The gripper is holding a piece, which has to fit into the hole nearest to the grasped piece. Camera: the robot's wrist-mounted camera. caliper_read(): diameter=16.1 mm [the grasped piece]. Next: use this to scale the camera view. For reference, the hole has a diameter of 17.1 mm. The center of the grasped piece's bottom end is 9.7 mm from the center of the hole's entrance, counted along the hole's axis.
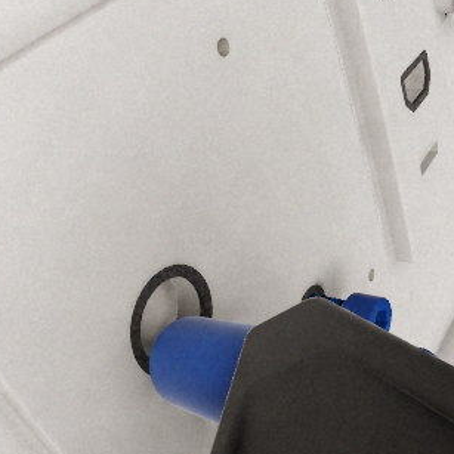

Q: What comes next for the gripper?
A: Tilt the piece's back end 20 degrees away from the camera, pivoting on its leading end. Shift the piece 6.0 mm up in the image and 3.7 mm away from the camera. Then push it straight in.

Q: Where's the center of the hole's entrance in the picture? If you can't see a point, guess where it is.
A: (174, 322)

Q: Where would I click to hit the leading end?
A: (190, 362)

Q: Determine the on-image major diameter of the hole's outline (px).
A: 91

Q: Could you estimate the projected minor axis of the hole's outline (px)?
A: 61

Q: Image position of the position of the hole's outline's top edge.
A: (187, 278)

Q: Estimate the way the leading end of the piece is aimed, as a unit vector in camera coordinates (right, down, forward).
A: [-0.58, 0.01, 0.81]

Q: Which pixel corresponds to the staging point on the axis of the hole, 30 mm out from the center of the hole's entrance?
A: (310, 359)

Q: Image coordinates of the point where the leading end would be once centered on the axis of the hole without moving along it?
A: (213, 333)

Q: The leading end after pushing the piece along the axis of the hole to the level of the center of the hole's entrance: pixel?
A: (151, 349)

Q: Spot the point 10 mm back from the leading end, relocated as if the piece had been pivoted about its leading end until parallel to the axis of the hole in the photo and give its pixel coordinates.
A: (235, 376)
